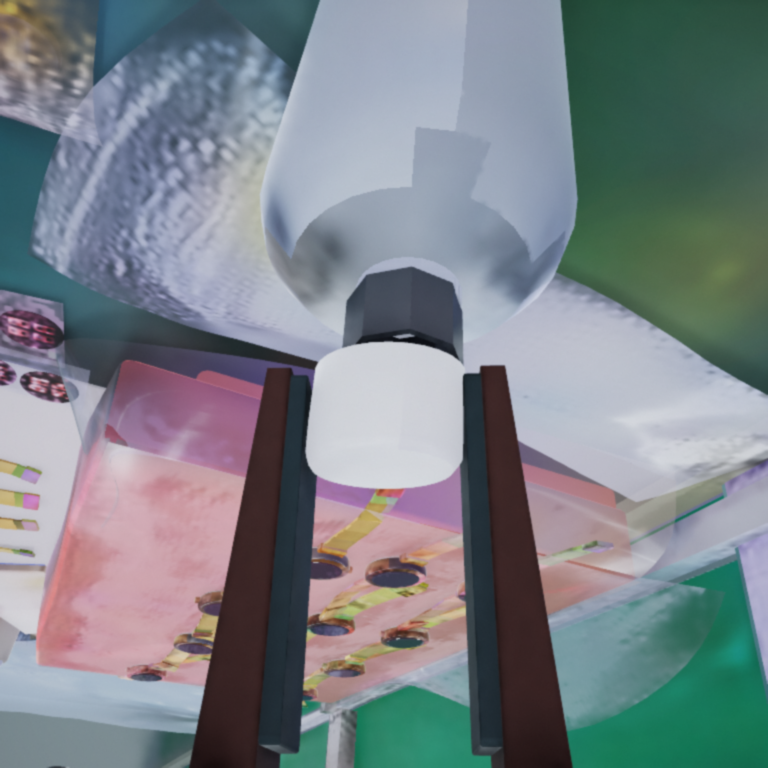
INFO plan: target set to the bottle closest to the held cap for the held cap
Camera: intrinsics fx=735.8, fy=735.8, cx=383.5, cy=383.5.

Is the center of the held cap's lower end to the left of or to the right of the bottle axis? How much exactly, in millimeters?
2.4 mm left
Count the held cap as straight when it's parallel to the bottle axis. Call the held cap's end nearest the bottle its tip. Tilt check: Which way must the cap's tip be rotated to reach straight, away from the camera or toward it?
The tip must be rotated 11° away from the camera.
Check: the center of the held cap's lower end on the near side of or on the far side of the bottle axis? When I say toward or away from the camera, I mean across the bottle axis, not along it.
near side
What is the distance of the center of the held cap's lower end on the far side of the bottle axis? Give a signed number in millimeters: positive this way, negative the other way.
-2.1
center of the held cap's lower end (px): (390, 374)
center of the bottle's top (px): (403, 366)
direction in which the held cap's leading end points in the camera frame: [0.02, -0.92, 0.39]
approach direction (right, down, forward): [0.04, -0.83, 0.56]
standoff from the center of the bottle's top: 3.5 mm
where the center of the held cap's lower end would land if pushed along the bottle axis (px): (390, 359)
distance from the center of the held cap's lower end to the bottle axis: 3.2 mm
